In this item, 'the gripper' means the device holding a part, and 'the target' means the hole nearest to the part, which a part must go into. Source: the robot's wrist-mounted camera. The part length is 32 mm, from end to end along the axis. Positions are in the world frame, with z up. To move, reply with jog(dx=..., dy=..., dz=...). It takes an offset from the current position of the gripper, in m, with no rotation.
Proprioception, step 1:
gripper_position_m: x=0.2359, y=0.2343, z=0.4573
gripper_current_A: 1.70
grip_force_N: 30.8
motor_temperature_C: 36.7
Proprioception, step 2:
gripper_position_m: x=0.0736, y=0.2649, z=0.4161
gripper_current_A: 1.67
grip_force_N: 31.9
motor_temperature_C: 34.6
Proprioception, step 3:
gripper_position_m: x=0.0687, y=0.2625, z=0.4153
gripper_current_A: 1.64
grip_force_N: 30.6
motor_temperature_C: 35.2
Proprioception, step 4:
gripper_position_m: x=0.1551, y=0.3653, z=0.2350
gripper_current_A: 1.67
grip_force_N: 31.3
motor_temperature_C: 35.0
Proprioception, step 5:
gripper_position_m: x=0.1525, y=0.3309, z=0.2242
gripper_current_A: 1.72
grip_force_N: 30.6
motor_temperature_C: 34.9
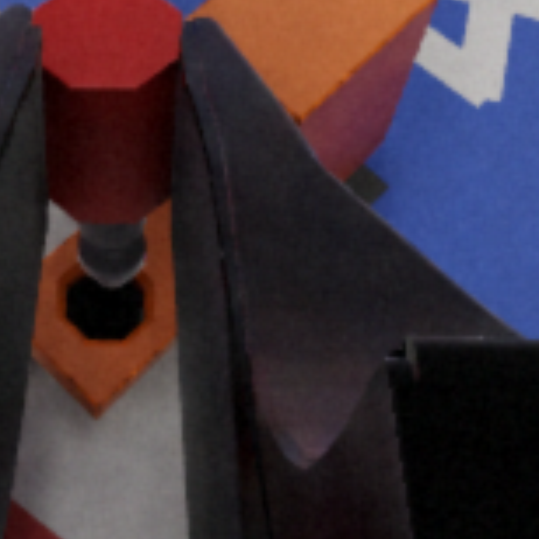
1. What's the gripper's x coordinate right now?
0.1525 m
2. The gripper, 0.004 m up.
jog(dx=0.0000, dy=0.0000, dz=0.0040)
